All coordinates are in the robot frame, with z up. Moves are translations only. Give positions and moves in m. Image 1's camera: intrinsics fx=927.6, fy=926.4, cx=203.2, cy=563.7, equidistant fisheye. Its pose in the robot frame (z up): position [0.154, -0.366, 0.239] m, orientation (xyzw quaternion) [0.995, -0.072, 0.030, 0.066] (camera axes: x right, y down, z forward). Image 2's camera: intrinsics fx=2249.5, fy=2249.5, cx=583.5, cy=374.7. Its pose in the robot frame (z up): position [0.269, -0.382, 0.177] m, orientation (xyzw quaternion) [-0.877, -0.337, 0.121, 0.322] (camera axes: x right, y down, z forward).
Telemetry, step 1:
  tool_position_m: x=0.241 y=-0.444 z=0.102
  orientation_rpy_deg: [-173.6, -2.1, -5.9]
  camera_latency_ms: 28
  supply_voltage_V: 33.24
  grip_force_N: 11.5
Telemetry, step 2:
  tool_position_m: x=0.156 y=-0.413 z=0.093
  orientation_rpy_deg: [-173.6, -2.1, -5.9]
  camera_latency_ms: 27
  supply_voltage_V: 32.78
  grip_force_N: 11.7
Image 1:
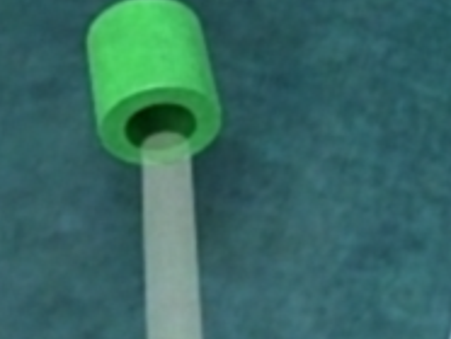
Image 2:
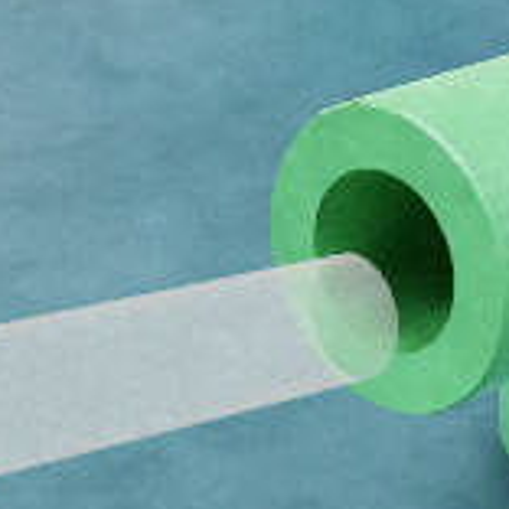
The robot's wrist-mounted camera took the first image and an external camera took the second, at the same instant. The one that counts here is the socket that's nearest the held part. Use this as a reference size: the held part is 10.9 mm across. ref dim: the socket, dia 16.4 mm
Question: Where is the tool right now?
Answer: x=0.156 y=-0.413 z=0.093
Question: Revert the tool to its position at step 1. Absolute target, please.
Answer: x=0.241 y=-0.444 z=0.102
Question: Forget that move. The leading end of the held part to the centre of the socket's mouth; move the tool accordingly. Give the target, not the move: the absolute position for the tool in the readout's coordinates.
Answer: x=0.155 y=-0.409 z=0.096
